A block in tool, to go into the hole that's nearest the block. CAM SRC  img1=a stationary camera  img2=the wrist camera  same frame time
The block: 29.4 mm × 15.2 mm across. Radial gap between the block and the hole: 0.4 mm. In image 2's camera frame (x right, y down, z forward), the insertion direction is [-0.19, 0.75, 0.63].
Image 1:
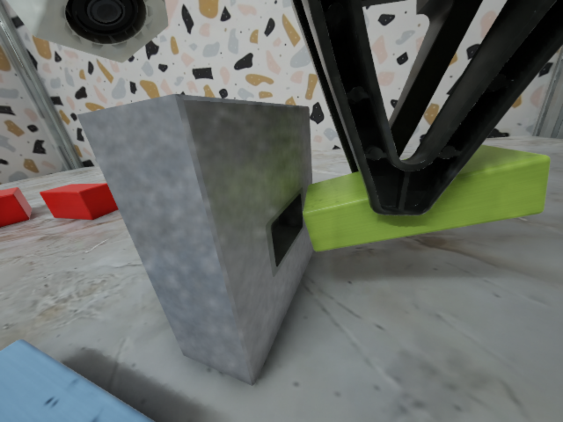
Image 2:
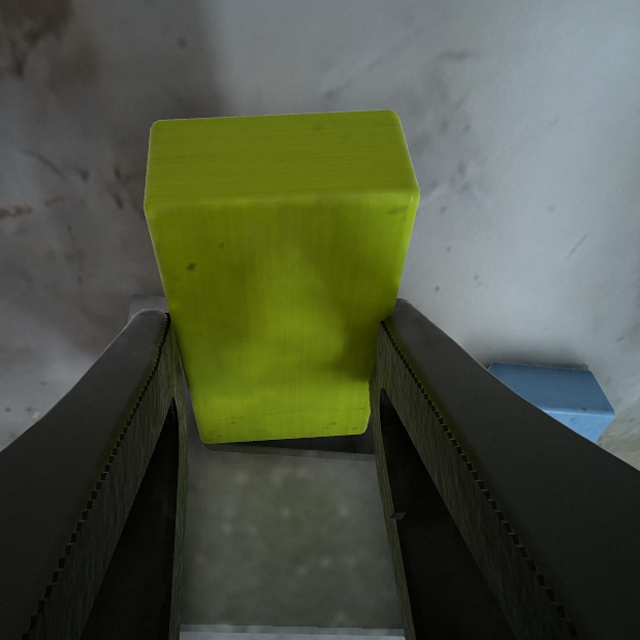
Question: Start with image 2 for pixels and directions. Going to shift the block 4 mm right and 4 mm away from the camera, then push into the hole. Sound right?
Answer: No. Tilt the block's back end 8° right and 16° away from the camera, pivoting on its leading end. Then make that move, and slide it straight in.
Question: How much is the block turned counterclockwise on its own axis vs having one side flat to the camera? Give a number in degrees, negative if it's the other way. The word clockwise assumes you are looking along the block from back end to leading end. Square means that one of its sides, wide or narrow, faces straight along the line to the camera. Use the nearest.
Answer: 3
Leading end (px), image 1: (310, 214)
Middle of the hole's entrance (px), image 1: (290, 225)
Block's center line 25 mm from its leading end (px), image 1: (381, 198)
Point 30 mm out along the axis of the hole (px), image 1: (379, 234)
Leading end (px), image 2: (281, 403)
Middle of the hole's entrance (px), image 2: (298, 415)
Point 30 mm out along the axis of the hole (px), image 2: (337, 298)
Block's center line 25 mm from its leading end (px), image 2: (280, 325)
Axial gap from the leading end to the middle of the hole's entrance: 6 mm
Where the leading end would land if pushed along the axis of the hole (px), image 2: (274, 425)
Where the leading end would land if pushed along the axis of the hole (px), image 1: (293, 213)
